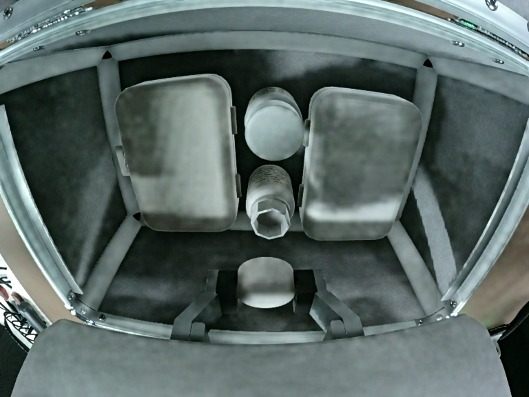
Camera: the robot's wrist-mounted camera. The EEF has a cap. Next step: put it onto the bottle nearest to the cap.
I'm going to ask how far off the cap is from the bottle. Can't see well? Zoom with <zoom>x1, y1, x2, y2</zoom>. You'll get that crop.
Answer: <zoom>190, 170, 350, 330</zoom>
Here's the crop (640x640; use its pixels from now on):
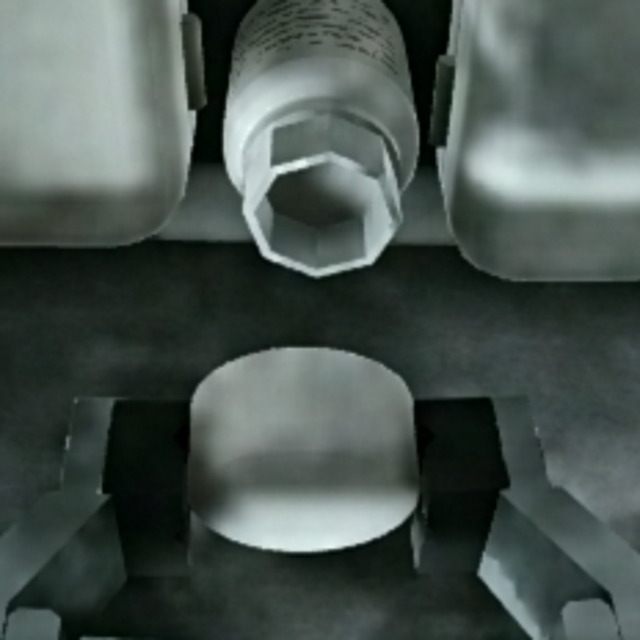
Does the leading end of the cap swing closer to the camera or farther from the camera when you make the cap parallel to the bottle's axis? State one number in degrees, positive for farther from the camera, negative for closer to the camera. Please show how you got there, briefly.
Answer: If it were straight, the cap would be seen about 49° from end-on
It's seen about 57° from end-on
Its back end leans 57 - 49 = 8° farther from the camera, so its leading end points closer to the camera
Answer: 8
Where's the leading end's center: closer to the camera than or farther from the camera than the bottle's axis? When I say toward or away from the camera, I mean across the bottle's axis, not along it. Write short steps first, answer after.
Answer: Leading end at (302, 411), bottle at (322, 217)
Gap along the axis ≈ 33.0 mm
Pushed straight on, it lands at (302, 253)
Its miss has a component of 35.5 px farther from the camera
Scale that way ≈ 4.98 px/mm
Offset = 35.5 / 4.98 = 7.1 mm
Answer: Farther
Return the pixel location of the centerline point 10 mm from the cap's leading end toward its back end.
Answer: (302, 475)
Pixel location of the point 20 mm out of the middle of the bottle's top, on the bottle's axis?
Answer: (324, 306)
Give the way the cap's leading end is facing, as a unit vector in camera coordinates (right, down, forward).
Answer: [-0.01, -0.65, 0.76]
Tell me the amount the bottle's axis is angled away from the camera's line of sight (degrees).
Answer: 38°
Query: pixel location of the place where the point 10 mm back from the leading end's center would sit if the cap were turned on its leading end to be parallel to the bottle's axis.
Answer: (301, 469)
